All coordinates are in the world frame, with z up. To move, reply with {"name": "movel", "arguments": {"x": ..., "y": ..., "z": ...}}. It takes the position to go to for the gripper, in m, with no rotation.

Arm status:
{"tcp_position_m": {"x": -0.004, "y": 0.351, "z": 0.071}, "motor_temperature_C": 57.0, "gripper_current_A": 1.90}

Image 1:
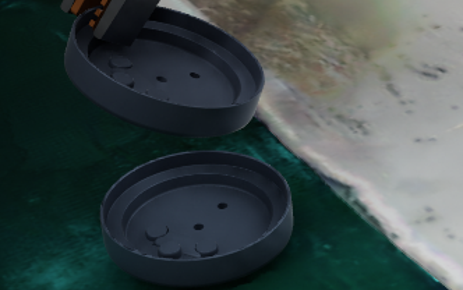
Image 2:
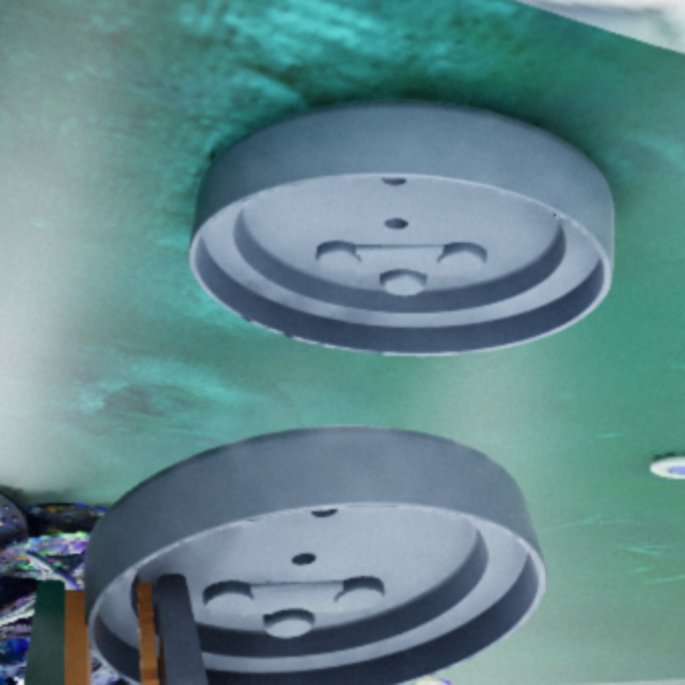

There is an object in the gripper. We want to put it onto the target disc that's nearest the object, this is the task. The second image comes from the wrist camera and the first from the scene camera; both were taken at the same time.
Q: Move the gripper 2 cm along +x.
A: {"name": "movel", "arguments": {"x": 0.016, "y": 0.351, "z": 0.071}}

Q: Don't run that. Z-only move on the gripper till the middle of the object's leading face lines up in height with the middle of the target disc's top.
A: {"name": "movel", "arguments": {"x": -0.004, "y": 0.351, "z": 0.029}}
